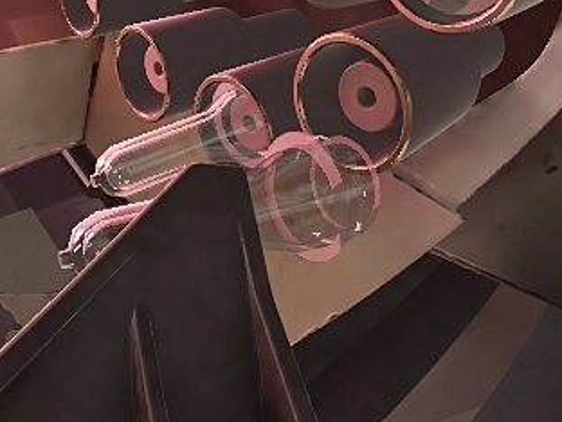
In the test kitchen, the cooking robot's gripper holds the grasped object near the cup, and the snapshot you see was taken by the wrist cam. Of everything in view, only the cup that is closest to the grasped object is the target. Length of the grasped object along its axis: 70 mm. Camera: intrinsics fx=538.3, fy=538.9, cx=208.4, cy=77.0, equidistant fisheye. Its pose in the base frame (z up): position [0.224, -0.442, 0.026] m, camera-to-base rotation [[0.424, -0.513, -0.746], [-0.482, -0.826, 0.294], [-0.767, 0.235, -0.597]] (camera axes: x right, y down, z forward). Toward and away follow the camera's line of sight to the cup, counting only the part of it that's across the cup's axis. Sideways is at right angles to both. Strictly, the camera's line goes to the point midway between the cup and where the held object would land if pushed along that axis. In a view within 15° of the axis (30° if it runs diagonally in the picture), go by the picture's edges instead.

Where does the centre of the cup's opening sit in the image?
(347, 106)
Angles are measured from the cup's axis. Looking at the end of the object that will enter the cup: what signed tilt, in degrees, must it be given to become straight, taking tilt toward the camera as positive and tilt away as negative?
-4.3°
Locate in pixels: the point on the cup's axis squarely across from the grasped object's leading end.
(316, 121)
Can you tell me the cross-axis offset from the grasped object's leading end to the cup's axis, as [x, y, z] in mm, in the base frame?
[3.7, 17.0, 0.0]
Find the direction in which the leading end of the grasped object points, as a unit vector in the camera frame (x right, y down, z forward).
[0.87, -0.11, 0.49]
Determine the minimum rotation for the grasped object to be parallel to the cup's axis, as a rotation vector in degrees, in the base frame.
[11, 3, 0]
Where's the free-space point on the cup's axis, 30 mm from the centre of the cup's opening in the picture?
(267, 143)
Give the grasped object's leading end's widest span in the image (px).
101 px
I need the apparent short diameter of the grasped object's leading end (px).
67 px
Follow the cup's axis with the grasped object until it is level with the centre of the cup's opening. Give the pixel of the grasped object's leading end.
(372, 167)
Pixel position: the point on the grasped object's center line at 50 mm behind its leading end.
(157, 238)
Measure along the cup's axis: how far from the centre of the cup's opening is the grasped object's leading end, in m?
0.0127 m
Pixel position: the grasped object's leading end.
(343, 185)
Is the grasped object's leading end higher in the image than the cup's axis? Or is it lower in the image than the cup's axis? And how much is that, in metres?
lower, 0.0173 m
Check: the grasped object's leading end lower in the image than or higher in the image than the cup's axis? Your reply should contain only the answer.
lower
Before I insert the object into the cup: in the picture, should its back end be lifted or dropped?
Dropped
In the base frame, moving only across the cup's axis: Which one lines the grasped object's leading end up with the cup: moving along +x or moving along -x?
+x
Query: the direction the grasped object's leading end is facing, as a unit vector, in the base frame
[0.06, -0.19, -0.98]
